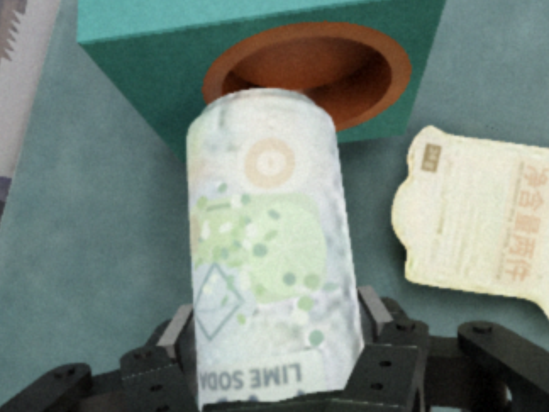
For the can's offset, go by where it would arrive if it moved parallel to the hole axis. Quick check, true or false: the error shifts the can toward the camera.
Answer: False

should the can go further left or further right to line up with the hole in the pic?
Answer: further right

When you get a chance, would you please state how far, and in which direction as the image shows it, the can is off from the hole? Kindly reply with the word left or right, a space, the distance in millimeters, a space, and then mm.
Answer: left 18.0 mm

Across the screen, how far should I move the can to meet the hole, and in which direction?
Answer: 18.0 mm to the right
